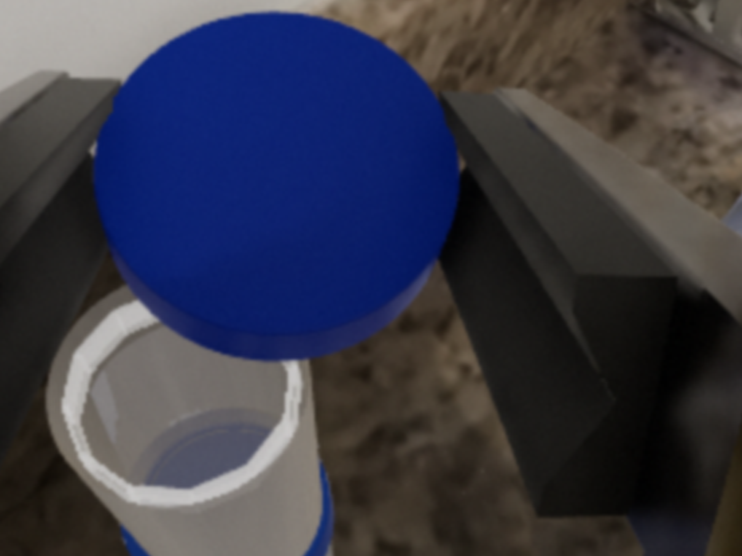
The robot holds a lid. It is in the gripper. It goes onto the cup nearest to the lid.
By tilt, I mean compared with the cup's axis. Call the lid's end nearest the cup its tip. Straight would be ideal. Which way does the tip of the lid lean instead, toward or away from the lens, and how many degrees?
Away from the lens, 15°
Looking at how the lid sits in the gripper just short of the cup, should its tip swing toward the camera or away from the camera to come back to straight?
Its tip should swing 15° toward the camera.
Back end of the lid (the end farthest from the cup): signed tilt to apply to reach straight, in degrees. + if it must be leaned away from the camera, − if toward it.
15°
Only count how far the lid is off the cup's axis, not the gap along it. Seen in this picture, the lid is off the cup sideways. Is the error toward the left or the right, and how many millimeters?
Toward the right, 21.3 mm
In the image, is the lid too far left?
No
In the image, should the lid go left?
Yes
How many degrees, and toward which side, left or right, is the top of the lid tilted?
4 degrees, right
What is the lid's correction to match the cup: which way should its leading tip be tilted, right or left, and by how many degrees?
Right, 4 degrees
